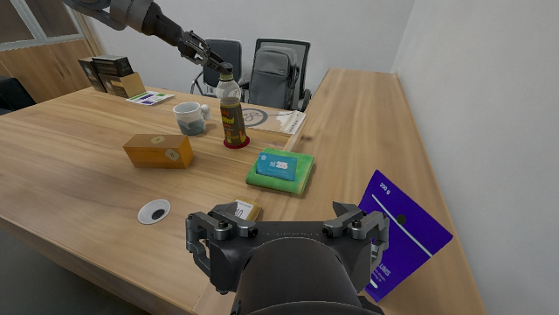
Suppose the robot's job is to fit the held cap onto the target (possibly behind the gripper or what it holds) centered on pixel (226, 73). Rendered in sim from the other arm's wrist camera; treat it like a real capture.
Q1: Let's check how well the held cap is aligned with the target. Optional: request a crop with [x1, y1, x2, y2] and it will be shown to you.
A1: [180, 0, 280, 100]
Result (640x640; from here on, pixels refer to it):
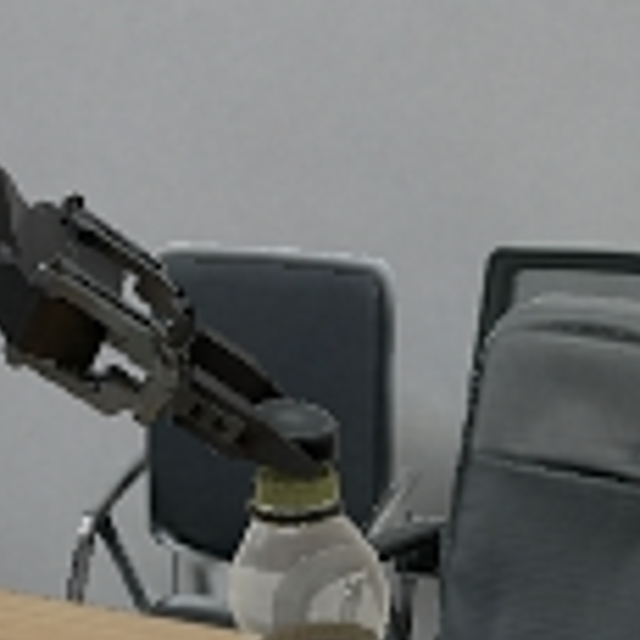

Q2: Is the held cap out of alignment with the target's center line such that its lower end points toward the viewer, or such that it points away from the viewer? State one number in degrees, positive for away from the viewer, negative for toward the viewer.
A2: 8

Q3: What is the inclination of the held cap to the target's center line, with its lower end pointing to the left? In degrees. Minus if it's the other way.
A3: 6
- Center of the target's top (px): (295, 472)
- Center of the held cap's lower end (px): (291, 448)
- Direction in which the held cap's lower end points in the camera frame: [-0.15, 0.69, 0.71]
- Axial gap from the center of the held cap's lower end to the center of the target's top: 10.1 mm
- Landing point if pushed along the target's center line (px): (295, 472)
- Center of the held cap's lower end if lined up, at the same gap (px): (291, 448)
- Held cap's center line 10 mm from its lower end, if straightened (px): (287, 423)
